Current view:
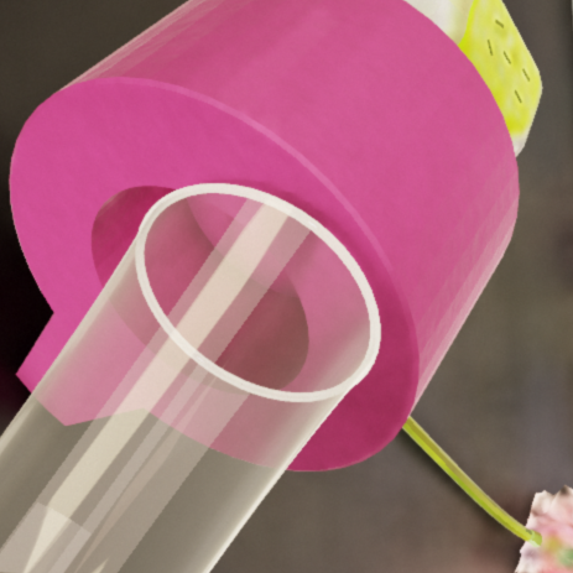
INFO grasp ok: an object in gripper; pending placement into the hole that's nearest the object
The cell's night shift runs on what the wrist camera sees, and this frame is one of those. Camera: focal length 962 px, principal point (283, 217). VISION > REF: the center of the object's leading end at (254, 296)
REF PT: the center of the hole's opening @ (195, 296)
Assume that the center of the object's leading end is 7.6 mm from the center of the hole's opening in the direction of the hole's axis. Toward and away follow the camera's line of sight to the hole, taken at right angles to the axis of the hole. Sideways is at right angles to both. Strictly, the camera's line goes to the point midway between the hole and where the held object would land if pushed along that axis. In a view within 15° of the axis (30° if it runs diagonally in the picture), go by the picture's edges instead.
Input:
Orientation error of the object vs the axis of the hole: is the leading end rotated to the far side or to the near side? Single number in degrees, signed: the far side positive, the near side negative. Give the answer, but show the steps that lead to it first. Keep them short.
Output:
If it were straight, the object would be seen about 51° from end-on
It's seen about 48° from end-on
Its rear end leans 51 - 48 = 3° to the near side, so its leading end points to the far side
Final answer: +3

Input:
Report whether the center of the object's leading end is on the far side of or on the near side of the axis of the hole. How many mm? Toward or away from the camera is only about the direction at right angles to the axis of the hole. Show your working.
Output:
Leading end at (254, 296), hole at (195, 296)
Gap along the axis ≈ 7.6 mm
Pushed straight in, it lands at (275, 271)
Its miss has a component of 72.0 px to the near side
Scale that way ≈ 3.25 px/mm
Offset = 72.0 / 3.25 = 22.2 mm
Final answer: 22.2 mm to the near side

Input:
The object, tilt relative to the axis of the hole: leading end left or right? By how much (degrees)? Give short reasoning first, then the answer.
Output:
Leading end at (254, 296)
50 mm back along its center line: (97, 514)
If it were straight, that would be at (74, 506)
The difference has a component of 21.4 px right
At about 7.11 px/mm, that's 21.4 / 7.11 = 3.0 mm
Its rear end leans asin(3.0 / 50) = 3° that way, so its leading end points left
Final answer: 3° left

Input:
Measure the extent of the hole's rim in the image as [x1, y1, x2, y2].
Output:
[91, 185, 308, 394]

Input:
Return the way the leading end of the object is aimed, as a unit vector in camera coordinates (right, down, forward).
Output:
[0.42, -0.55, 0.72]

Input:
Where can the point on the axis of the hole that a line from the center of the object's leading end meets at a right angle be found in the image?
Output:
(173, 319)
